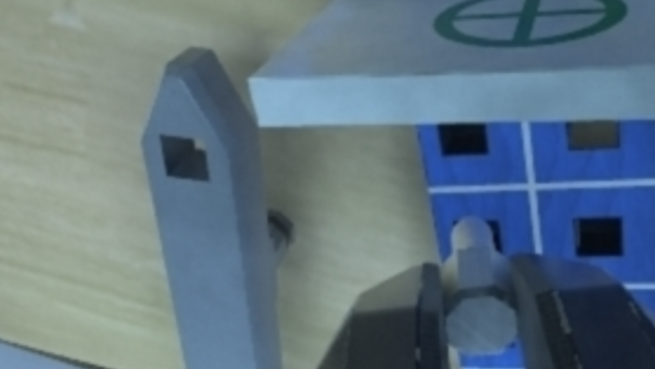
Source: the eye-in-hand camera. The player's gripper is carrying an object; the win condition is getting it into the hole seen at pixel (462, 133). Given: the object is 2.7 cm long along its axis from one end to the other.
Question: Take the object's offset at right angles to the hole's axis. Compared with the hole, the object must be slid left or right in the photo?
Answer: Left

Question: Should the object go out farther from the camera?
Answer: No

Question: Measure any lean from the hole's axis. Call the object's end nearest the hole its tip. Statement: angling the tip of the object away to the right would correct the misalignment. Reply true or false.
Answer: true

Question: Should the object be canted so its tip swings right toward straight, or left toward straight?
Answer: Right

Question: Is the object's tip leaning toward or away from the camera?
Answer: It's leaning away from the camera.

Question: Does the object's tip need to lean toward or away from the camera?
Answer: It needs to lean toward the camera.
